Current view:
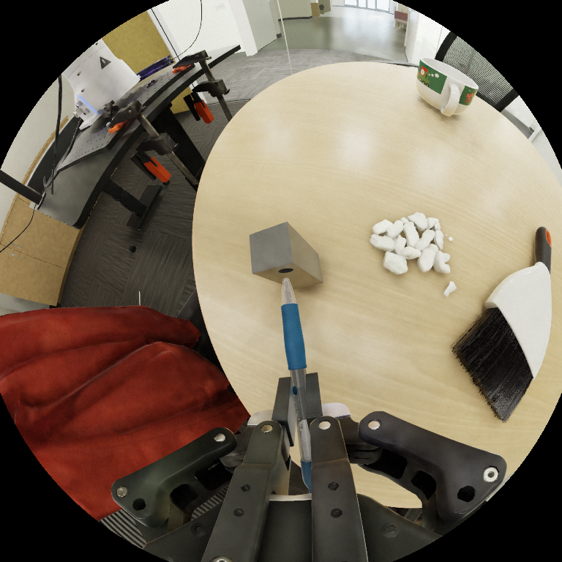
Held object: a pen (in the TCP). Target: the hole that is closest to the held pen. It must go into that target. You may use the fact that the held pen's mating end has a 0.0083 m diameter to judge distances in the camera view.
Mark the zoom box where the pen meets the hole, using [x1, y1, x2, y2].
[240, 230, 340, 330]
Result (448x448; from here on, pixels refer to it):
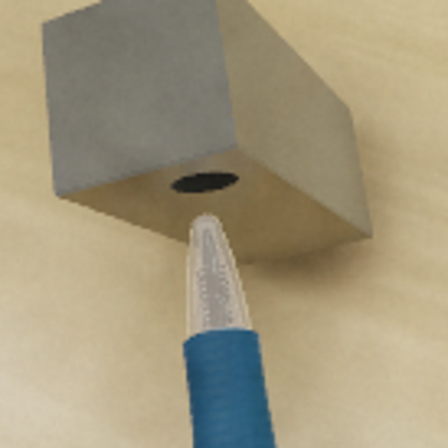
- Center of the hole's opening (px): (204, 182)
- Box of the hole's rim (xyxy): [171, 171, 238, 193]
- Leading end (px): (204, 219)
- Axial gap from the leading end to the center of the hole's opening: 3.0 mm
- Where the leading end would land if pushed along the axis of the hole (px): (202, 199)
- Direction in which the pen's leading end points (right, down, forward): [-0.12, -0.91, 0.40]
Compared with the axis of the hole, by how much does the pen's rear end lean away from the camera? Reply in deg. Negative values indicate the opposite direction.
-10
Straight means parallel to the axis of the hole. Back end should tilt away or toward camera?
away
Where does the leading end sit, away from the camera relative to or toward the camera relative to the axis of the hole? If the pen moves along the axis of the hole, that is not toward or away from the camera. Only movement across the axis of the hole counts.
Away
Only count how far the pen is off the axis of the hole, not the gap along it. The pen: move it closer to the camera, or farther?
Closer
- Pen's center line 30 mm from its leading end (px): (233, 419)
